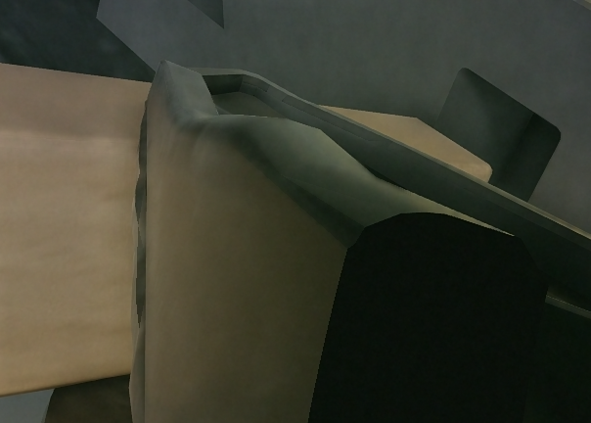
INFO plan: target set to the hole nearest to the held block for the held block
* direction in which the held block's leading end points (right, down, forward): [0.67, 0.00, 0.74]
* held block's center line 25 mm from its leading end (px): [283, 224]
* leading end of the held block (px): [419, 222]
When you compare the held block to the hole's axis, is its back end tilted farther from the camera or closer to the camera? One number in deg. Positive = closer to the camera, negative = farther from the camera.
1.5
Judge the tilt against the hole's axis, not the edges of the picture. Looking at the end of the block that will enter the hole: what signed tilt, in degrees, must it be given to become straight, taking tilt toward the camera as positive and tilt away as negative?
1.5°
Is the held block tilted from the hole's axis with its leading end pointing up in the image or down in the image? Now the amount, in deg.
6.8° down
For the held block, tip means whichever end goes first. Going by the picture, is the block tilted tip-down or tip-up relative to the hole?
tip-down
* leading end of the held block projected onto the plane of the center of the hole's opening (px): [437, 218]
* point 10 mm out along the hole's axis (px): [422, 193]
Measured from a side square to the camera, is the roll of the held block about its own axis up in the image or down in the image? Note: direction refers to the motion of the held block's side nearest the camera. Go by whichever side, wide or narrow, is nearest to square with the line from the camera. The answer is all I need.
down
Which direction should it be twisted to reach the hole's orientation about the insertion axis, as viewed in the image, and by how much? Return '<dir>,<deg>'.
clockwise,4.4
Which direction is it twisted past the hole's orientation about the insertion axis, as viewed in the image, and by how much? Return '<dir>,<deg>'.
counterclockwise,4.4
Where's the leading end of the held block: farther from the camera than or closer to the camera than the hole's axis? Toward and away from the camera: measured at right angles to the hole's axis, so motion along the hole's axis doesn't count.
farther
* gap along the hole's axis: 4 mm
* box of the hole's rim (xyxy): [388, 64, 564, 304]
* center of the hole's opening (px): [468, 186]
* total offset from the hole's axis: 7 mm
